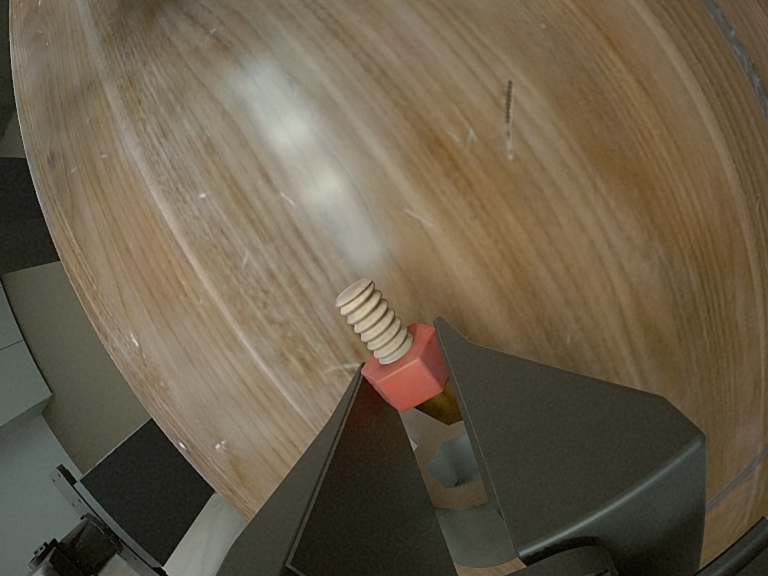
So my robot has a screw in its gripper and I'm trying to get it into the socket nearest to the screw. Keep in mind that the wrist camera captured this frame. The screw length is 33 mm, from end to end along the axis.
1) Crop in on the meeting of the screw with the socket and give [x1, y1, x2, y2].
[280, 110, 680, 510]
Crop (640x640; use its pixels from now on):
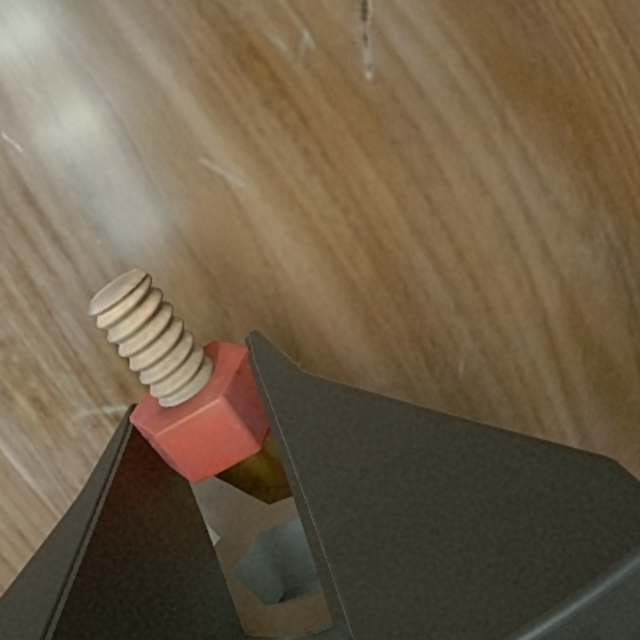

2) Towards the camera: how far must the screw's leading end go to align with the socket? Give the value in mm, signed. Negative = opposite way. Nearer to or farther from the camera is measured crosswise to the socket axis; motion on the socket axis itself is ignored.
+2

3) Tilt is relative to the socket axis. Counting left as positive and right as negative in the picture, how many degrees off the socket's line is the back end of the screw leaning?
13°

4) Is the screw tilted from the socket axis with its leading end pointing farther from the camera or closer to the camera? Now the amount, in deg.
Farther, 5°

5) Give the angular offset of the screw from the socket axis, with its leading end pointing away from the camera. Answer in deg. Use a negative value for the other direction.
+5

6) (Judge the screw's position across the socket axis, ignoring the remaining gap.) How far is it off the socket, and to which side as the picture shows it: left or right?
4 mm to the left

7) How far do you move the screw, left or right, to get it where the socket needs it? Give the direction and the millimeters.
4 mm right
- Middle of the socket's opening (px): x=296, y=556
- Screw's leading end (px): x=225, y=433
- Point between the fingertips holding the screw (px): x=214, y=391
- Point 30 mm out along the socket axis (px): x=249, y=437
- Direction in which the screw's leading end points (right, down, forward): [0.57, 0.79, 0.24]

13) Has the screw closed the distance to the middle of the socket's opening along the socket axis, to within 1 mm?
No
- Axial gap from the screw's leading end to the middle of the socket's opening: 32 mm
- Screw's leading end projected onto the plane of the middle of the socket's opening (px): x=277, y=557
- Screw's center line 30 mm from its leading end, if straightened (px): x=161, y=280
